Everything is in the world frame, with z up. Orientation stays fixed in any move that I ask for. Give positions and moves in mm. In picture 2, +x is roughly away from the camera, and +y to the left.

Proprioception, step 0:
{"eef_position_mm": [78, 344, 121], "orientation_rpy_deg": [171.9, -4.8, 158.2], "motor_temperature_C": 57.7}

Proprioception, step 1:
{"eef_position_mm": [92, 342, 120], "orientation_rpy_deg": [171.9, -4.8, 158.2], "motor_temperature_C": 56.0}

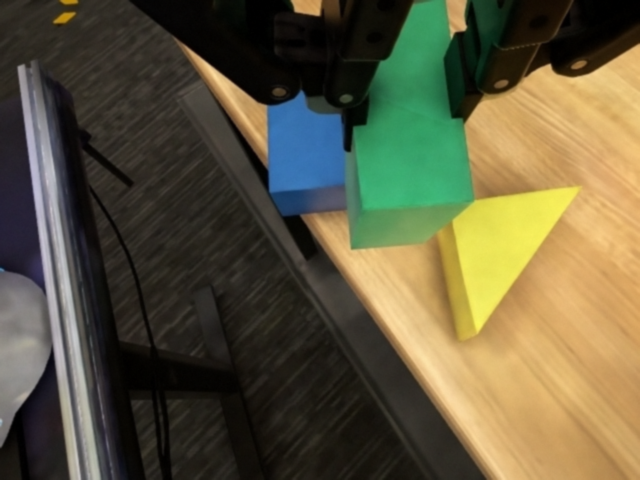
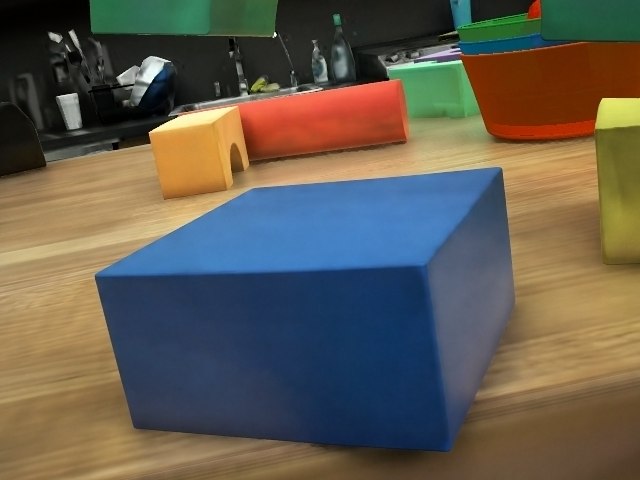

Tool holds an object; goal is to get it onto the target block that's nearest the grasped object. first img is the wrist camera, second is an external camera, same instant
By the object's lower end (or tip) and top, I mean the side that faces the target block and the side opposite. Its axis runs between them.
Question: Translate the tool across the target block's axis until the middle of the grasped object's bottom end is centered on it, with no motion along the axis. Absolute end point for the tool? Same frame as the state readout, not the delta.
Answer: [70, 365, 120]
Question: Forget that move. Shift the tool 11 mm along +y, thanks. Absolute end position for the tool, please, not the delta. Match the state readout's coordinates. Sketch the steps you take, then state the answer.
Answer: Now at [92, 342, 120]
Move by [0, 11, 0]
x: 92 + 0 = 92
y: 342 + 11 = 353
z: 120 + 0 = 120
Answer: [92, 353, 120]
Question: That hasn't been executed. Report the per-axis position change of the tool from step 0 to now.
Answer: [14, -2, -1]
